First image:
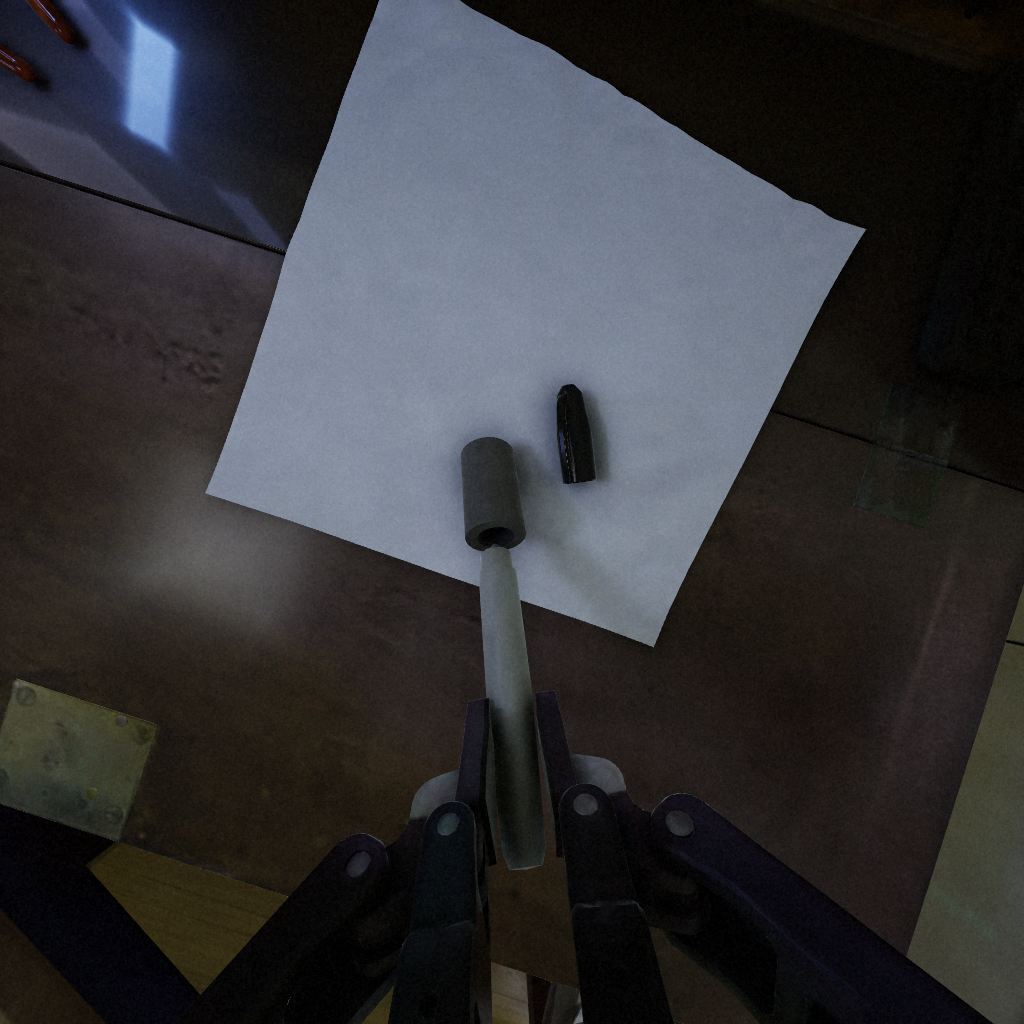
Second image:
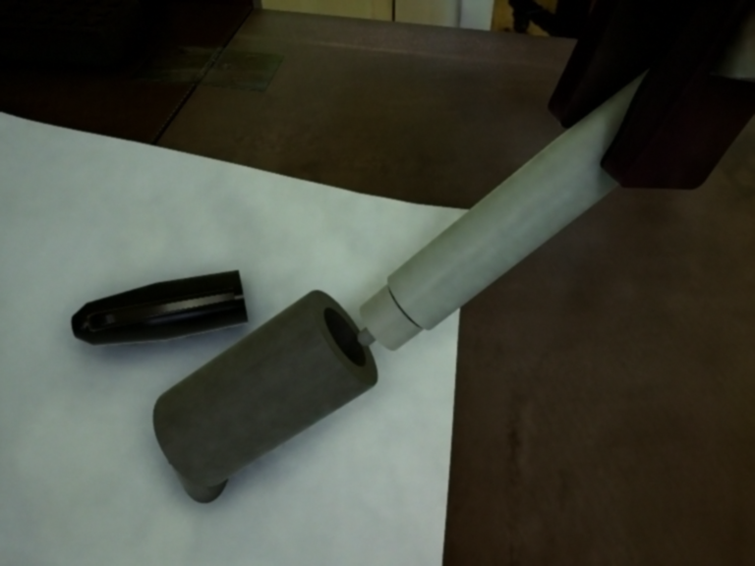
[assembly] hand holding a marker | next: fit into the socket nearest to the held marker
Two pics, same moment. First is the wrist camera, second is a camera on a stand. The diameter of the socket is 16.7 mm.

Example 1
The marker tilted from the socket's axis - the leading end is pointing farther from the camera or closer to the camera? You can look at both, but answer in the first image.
Farther
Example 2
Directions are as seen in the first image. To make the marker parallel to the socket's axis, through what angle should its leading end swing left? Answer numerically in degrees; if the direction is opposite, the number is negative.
0
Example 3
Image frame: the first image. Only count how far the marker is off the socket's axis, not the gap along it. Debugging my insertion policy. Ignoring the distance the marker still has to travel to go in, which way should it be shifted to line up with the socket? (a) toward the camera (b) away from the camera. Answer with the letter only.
a
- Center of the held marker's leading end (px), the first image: (494, 544)
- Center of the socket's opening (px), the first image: (496, 537)
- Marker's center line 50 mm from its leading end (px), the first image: (504, 653)
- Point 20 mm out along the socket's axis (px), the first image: (500, 578)
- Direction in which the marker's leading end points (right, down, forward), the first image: [-0.10, -0.74, 0.67]
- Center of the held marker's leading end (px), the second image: (359, 342)
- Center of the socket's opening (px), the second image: (345, 336)
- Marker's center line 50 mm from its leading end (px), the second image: (528, 210)
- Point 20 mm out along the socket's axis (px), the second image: (414, 291)
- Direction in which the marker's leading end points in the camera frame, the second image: [-0.74, 0.60, 0.31]
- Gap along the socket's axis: 1.6 mm
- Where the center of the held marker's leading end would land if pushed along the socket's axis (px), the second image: (354, 345)
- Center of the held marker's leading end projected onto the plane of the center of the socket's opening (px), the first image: (494, 541)
